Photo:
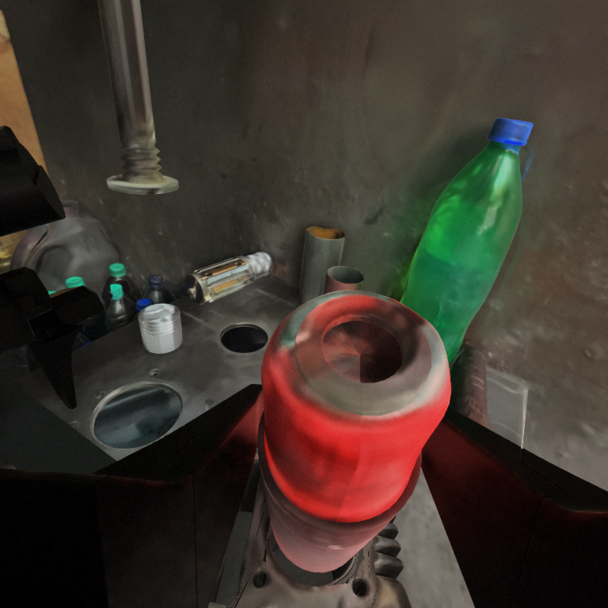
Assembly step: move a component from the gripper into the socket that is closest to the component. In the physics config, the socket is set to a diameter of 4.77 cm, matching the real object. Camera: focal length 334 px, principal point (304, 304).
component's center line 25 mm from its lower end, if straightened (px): (325, 486)
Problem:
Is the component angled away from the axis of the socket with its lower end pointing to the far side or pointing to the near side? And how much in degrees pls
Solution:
14.2° to the far side
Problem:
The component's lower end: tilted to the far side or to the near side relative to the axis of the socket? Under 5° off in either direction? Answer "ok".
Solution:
far side
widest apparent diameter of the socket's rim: 97 px
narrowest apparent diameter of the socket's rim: 84 px
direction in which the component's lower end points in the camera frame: [-0.03, 0.69, 0.72]
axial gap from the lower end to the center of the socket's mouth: 31.1 mm
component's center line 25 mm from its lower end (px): (321, 499)
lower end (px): (317, 513)
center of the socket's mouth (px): (312, 531)
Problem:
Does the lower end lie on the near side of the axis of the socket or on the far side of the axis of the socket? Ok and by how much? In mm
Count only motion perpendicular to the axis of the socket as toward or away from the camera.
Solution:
4.9 mm to the near side
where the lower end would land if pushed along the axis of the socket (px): (310, 541)
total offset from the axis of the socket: 4.9 mm
